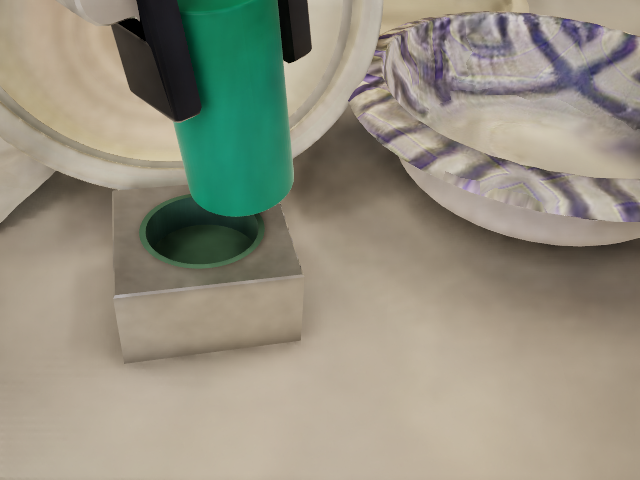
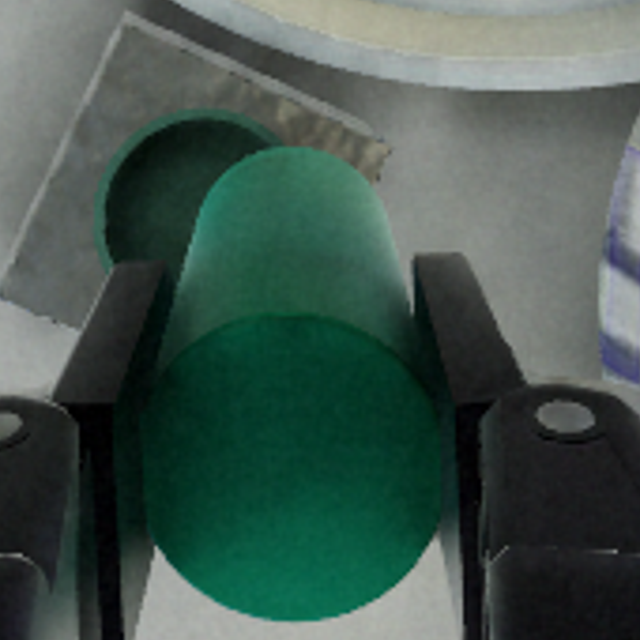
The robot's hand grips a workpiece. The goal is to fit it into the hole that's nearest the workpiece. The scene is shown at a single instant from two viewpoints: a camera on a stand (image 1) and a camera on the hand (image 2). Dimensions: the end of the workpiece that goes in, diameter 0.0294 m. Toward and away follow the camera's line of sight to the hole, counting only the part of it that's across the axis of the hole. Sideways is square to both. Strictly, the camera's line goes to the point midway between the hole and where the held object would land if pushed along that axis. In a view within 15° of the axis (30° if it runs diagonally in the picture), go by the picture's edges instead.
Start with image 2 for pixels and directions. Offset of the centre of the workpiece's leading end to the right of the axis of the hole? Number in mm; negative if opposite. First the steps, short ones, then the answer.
Leading end at (292, 242), hole at (202, 216)
Gap along the axis ≈ 11.8 mm
Pushed straight in, it lands at (280, 220)
Its miss has a component of 71.7 px right
Scale that way ≈ 6.26 px/mm
Offset = 71.7 / 6.26 = 11.5 mm
=> 11.5
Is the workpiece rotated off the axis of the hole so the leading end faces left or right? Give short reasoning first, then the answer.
Leading end at (292, 242)
50 mm back along its center line: (291, 418)
If it were straight, that would be at (373, 392)
The difference has a component of 85.8 px left
At about 9.92 px/mm, that's 85.8 / 9.92 = 8.6 mm
Its back end leans asin(8.6 / 50) = 10° that way, so its leading end points right
=> right
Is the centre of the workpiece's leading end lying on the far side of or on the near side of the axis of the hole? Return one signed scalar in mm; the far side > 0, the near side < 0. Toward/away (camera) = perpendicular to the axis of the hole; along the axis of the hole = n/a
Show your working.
Image 2: leading end at (292, 242), hole at (202, 216)
Image 1: leading end at (241, 180), hole at (202, 228)
Let g be the gap along the axis, d the offset away from image 2's camera, and s the offset to the right in image 2
s ≈ 11.4 mm
In image 2 it looks 7.4 mm out along the axis: 0.28 g + 0.95 d - 0.11 s = 7.4
In image 1 it looks 12.7 mm out along the axis: 0.79 g - 0.38 d + 0.47 s = 12.7
Solving: g = 12.0 mm, d = 5.6 mm
=> 5.6
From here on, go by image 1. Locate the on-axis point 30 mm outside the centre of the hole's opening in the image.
(197, 134)
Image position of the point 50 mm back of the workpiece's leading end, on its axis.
(215, 17)
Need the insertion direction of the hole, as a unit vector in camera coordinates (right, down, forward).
[-0.06, 0.78, 0.62]
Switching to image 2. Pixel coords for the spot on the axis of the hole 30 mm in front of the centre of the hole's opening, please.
(219, 280)
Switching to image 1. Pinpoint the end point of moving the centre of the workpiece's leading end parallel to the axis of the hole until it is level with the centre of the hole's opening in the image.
(242, 214)
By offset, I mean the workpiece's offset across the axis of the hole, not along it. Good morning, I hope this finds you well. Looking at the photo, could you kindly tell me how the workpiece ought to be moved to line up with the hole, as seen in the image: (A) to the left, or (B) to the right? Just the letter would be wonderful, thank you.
A
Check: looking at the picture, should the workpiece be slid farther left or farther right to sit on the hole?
Farther left
